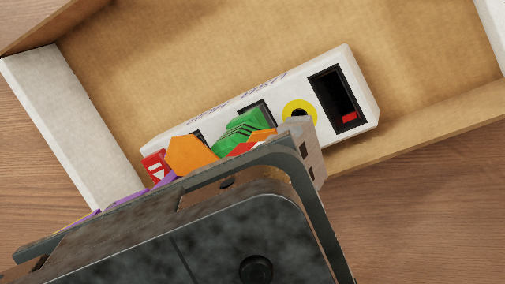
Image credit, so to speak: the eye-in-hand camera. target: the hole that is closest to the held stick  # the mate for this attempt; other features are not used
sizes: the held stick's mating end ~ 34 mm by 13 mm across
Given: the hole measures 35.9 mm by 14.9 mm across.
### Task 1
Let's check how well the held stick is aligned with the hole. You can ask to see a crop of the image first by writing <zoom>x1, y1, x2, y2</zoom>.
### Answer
<zoom>220, 0, 440, 220</zoom>
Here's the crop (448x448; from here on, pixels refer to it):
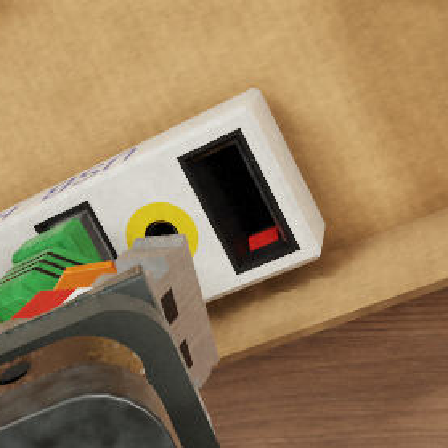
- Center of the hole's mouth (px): (238, 203)
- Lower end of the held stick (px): (181, 296)
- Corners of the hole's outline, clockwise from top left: (184, 160), (237, 135), (292, 246), (239, 268)
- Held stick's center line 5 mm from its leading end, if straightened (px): (177, 304)
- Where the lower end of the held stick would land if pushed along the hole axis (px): (227, 198)
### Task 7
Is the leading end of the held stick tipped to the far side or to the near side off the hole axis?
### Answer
Near side
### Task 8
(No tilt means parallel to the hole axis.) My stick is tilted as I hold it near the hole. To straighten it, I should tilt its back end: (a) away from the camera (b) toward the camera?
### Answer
b
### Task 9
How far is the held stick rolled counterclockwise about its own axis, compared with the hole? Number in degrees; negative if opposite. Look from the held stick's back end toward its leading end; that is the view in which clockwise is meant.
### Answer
-14
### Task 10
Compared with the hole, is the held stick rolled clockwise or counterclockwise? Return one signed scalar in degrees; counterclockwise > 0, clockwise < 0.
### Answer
-14
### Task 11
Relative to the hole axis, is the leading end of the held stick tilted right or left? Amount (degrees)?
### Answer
Right, 8°
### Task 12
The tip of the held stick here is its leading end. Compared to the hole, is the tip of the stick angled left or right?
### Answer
Right.
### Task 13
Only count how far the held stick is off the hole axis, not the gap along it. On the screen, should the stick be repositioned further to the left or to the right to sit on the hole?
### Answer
It should be repositioned further to the right.
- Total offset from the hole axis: 4 mm
